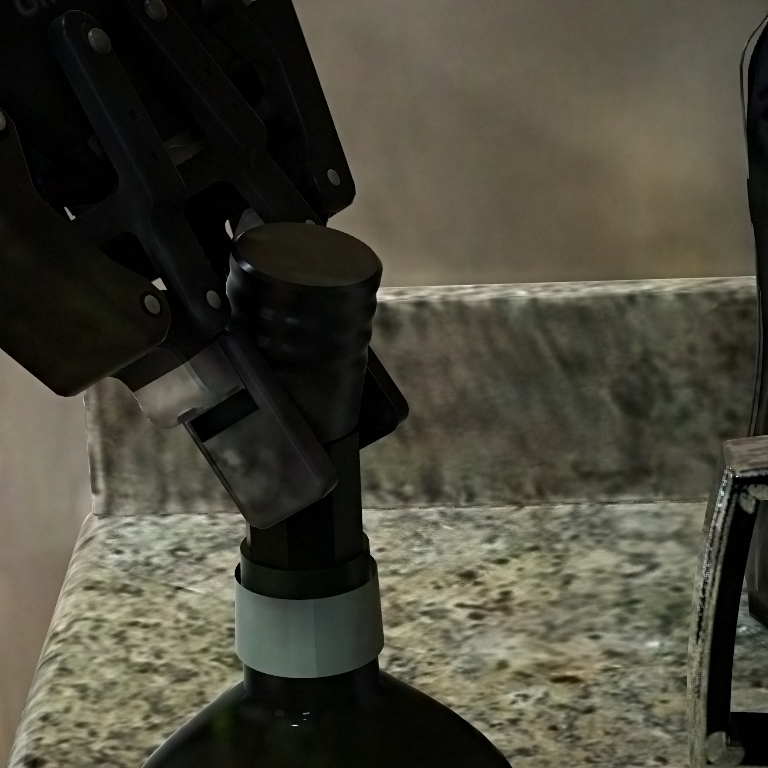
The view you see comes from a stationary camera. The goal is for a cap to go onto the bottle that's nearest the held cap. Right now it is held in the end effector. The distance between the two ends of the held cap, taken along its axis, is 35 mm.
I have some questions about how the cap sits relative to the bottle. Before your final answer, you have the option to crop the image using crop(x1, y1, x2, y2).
crop(90, 200, 430, 540)
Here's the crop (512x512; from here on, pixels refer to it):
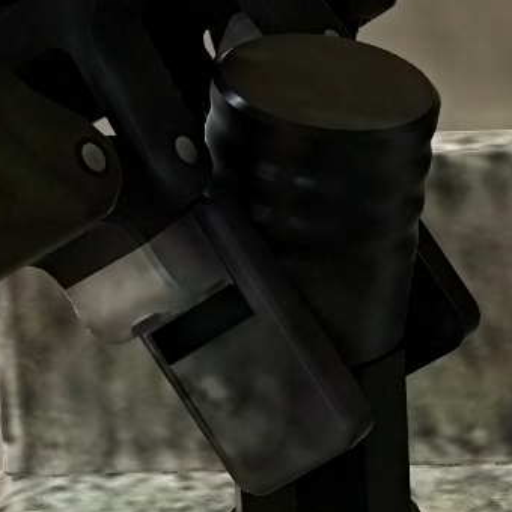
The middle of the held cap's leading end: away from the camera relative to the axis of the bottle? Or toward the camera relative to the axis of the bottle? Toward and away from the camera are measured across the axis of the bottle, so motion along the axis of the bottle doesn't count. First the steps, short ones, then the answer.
Lower end at [293, 311], bottle at [314, 344]
Gap along the axis ≈ 5.7 mm
Pushed straight on, it lands at [295, 350]
Its miss has a component of 5.1 px toward the camera
Scale that way ≈ 2.61 px/mm
Offset = 5.1 / 2.61 = 2.0 mm
So: Toward
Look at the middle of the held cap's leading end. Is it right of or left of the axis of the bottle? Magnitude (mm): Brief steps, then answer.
Lower end at [293, 311], bottle at [314, 344]
Gap along the axis ≈ 5.7 mm
Pushed straight on, it lands at [295, 350]
Its miss has a component of 19.4 px left
Scale that way ≈ 7.25 px/mm
Offset = 19.4 / 7.25 = 2.7 mm
So: Left, 2.7 mm
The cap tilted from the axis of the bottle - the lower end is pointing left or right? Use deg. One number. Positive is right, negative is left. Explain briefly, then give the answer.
Lower end at [293, 311]
30 mm back along its center line: [322, 117]
If it were straight, that would be at [282, 103]
The difference has a component of 39.6 px right
At about 7.45 px/mm, that's 39.6 / 7.45 = 5.3 mm
Its rear end leans asin(5.3 / 30) = 10° that way, so its lower end points left
So: -10
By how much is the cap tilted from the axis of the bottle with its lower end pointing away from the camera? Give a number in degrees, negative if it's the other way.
9
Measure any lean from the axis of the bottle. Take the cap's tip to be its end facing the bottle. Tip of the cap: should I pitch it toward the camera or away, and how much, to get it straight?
Toward, 9°
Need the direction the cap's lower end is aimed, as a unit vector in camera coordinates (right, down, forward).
[-0.15, 0.87, 0.47]
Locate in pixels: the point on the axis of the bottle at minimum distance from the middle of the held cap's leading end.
[312, 305]
